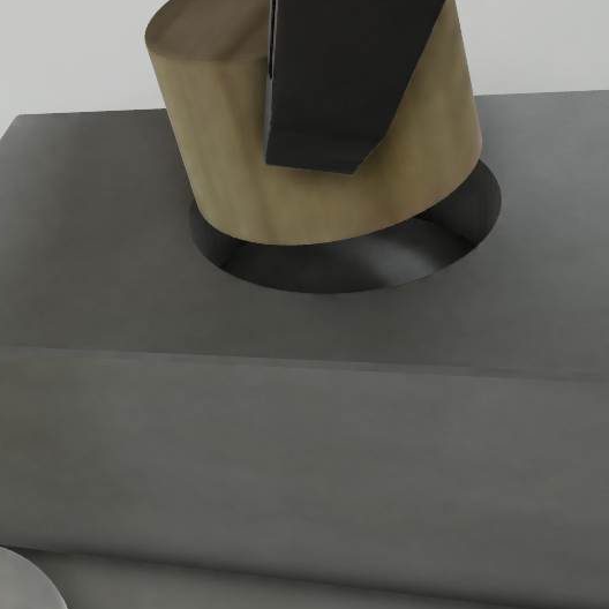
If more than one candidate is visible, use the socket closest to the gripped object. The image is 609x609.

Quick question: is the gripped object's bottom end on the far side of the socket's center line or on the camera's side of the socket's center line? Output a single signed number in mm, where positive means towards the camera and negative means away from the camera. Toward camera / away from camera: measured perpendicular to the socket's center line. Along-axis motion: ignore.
0

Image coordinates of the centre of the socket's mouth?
x=338, y=202

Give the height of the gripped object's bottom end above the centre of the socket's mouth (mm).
5 mm

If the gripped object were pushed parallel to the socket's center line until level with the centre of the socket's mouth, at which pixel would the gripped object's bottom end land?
x=337, y=204

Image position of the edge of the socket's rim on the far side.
x=330, y=128

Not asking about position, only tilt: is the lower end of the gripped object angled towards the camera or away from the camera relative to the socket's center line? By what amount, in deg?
towards, 2.6 degrees

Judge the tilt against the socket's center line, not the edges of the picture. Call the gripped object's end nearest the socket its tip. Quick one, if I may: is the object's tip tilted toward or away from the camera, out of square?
Toward

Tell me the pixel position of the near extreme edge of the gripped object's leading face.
x=340, y=241

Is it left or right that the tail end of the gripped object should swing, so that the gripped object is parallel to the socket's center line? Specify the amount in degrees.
right, 7.2 degrees

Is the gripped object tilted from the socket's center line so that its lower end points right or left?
right

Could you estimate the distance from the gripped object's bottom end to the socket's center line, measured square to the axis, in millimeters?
0 mm
